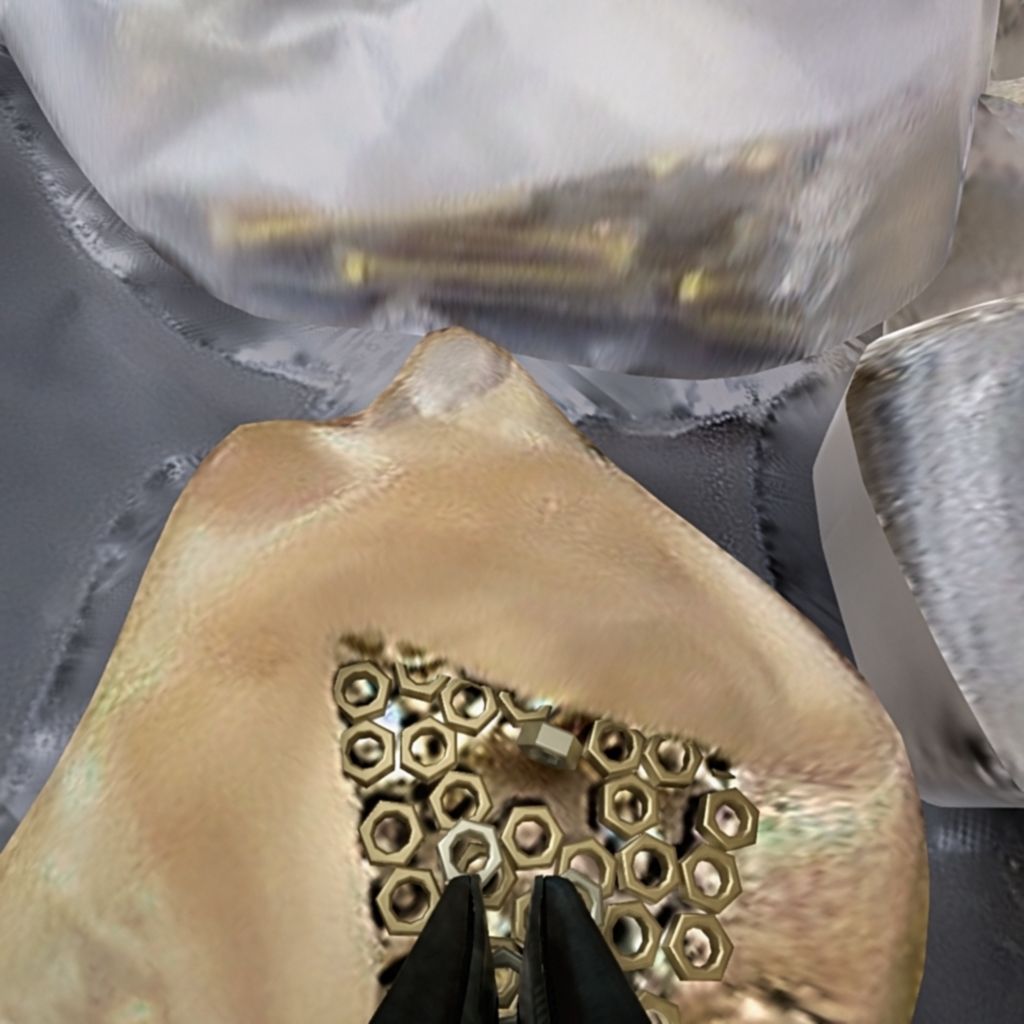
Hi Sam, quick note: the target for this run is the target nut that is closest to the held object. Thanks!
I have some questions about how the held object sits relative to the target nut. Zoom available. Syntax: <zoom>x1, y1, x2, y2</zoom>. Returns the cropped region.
<zoom>390, 884, 530, 1024</zoom>
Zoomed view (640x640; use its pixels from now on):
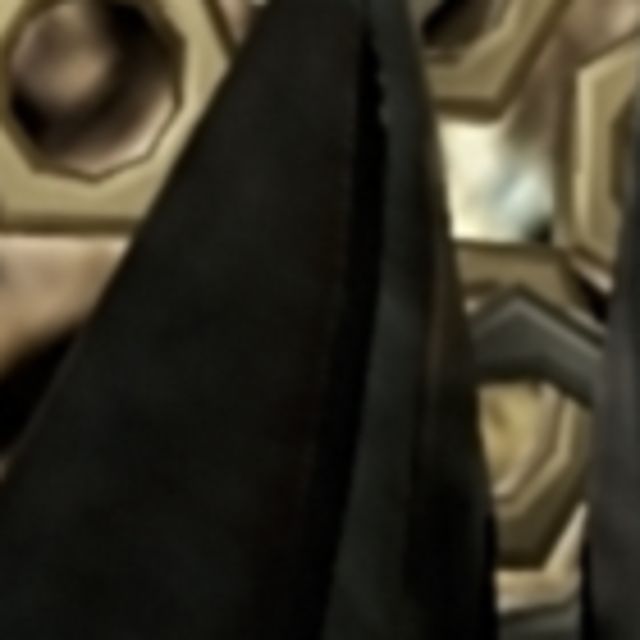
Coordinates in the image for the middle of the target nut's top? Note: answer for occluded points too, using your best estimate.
(473, 400)
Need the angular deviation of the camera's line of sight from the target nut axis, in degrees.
7°
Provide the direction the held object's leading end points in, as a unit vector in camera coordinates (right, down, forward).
[0.00, 0.43, 0.91]
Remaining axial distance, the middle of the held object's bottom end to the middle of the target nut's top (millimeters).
Hard to tell when looking along the axis: roughly 1 to 14 mm. A side view would help.
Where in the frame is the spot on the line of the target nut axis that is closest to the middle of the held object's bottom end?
(525, 400)
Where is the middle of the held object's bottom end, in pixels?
(520, 481)
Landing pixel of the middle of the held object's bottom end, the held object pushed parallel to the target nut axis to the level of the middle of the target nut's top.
(469, 474)
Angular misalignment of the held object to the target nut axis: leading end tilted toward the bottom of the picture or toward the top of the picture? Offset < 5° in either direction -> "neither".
neither
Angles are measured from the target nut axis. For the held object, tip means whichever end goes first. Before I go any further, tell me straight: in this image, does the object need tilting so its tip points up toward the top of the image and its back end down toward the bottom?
No
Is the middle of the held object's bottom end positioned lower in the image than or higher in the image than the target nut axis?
Lower
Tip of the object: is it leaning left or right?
Right.
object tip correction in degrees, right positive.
-8
